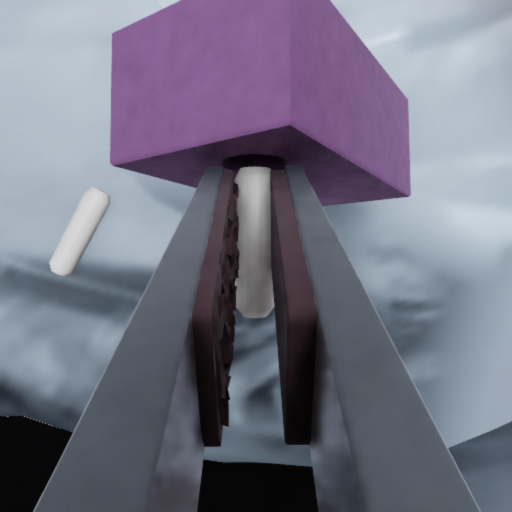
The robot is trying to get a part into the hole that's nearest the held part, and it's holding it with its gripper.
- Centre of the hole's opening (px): (254, 164)
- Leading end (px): (255, 166)
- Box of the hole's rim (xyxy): [219, 154, 288, 172]
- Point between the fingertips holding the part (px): (254, 212)
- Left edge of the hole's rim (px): (219, 164)
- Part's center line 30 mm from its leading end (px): (255, 303)
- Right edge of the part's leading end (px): (273, 166)
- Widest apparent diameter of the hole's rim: 69 px
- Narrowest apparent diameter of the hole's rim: 19 px
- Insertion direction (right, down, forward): [-0.01, -1.00, 0.06]
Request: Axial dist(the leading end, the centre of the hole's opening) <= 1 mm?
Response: Yes
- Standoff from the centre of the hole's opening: 0.6 mm
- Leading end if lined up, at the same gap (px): (254, 166)
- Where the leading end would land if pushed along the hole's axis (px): (255, 164)
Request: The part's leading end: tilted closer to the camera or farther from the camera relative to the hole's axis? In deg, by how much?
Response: Closer, 7 degrees
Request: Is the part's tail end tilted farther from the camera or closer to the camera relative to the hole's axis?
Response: Farther
